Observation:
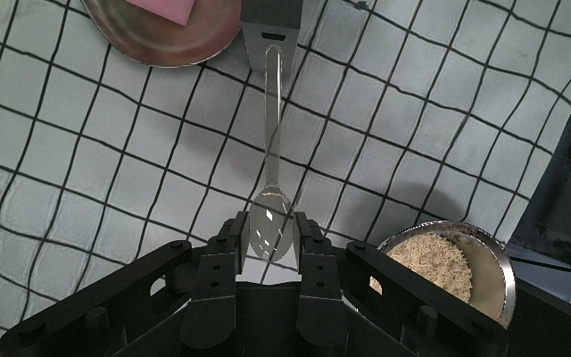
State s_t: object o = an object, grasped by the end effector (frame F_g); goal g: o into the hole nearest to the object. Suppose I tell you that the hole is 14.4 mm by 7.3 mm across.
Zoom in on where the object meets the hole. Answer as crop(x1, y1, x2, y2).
crop(230, 0, 330, 100)
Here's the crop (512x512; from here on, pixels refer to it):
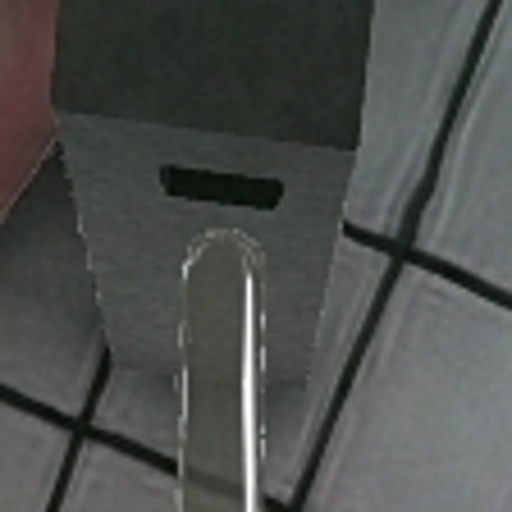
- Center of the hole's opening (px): (221, 188)
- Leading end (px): (223, 232)
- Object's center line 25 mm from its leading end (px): (220, 453)
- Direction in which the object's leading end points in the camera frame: [0.02, -0.99, -0.11]
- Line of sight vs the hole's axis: 65 deg
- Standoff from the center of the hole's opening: 3.4 mm
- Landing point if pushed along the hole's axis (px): (226, 202)
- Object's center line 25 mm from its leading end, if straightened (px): (202, 451)

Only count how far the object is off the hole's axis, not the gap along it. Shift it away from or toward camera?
Toward

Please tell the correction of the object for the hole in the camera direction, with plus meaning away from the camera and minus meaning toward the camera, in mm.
-3.0 mm

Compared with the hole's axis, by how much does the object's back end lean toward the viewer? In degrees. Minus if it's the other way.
-1

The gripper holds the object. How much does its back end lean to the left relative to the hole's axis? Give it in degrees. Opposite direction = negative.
-5

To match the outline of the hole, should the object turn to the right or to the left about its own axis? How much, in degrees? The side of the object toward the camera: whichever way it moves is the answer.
Left, 1 deg
